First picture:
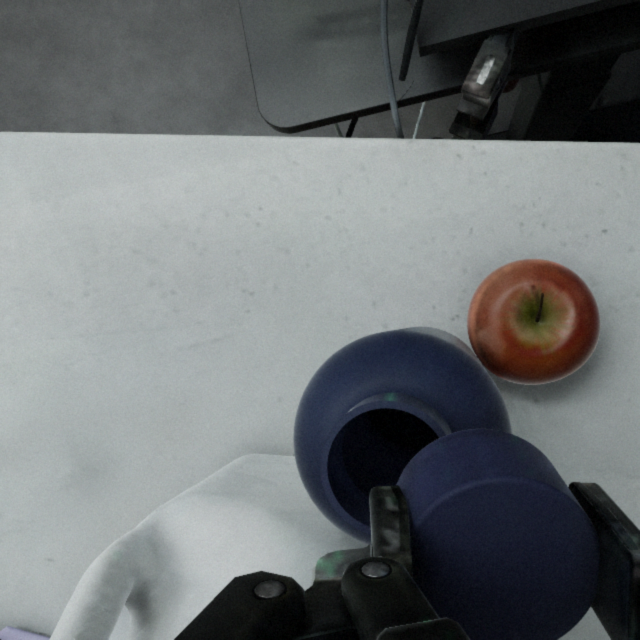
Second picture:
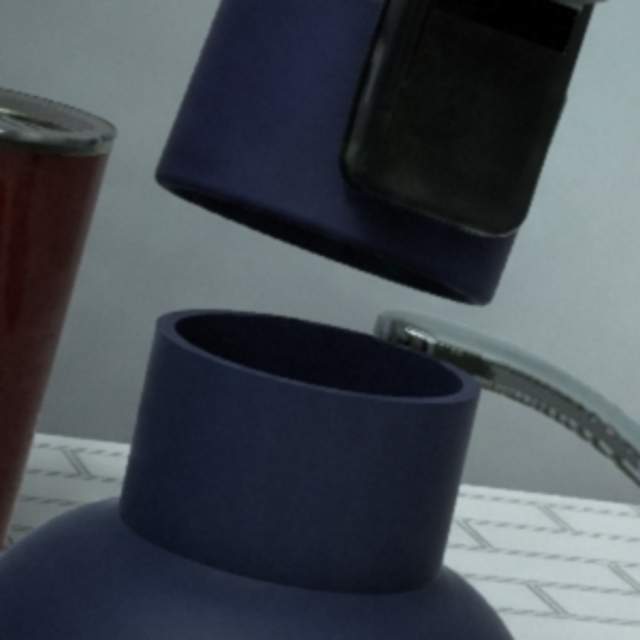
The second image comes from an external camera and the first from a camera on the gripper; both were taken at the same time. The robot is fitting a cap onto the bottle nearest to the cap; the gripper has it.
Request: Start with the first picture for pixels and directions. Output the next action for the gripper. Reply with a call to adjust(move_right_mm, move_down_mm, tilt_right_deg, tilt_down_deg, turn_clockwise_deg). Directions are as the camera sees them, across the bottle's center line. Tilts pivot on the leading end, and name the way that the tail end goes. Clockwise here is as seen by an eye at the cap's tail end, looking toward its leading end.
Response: adjust(-23.0, -6.8, -8, -13, 0)

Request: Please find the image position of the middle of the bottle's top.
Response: (387, 469)

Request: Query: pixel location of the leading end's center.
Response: (477, 507)

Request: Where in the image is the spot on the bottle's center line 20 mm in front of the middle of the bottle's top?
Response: (379, 487)

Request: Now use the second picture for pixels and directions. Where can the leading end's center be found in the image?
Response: (320, 245)

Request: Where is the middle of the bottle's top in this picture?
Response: (319, 354)

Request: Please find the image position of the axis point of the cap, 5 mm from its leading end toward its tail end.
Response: (335, 206)

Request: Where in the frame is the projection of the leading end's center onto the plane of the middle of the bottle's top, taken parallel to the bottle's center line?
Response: (306, 310)

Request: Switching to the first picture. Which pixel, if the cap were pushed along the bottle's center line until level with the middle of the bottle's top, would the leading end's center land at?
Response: (476, 499)

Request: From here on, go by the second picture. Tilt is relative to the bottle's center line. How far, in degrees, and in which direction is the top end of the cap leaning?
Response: 9° to the right

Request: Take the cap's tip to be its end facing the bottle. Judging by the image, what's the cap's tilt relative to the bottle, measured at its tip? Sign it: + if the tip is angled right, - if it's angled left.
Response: -9°

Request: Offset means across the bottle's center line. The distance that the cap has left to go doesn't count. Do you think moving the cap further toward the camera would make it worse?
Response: No

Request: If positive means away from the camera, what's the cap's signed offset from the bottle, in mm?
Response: +23.9 mm

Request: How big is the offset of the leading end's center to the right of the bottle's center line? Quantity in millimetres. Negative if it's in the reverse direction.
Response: -2.5

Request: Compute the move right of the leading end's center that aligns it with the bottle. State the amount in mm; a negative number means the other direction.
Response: 2.5
